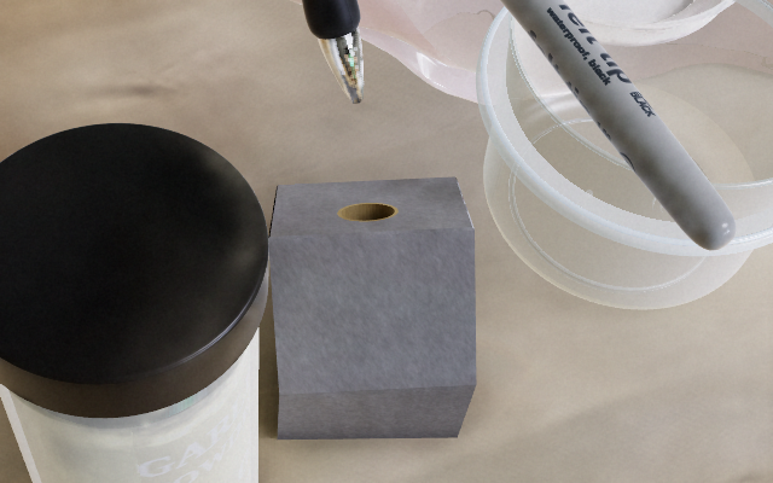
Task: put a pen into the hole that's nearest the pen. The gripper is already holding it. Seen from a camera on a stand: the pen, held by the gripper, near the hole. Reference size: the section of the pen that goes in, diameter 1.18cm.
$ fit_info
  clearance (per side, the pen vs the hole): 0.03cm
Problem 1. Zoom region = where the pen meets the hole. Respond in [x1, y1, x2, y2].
[140, 0, 510, 370]
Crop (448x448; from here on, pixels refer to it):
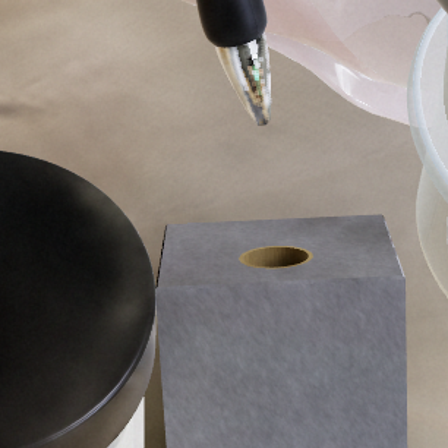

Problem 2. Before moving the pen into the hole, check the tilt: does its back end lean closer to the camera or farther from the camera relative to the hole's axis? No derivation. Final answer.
Closer

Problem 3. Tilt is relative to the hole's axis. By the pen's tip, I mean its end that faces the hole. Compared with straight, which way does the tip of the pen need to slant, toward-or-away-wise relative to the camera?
Toward the camera

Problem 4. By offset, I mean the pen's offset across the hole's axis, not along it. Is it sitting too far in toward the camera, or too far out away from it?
Too far out away from it

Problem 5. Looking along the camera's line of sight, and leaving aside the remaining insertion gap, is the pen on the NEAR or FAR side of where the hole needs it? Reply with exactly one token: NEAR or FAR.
FAR

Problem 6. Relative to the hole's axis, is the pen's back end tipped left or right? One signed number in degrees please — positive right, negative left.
-11.8
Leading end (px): [263, 122]
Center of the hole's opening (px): [275, 257]
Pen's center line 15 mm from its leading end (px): [242, 50]
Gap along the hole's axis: 25 mm
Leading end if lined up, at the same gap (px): [270, 125]
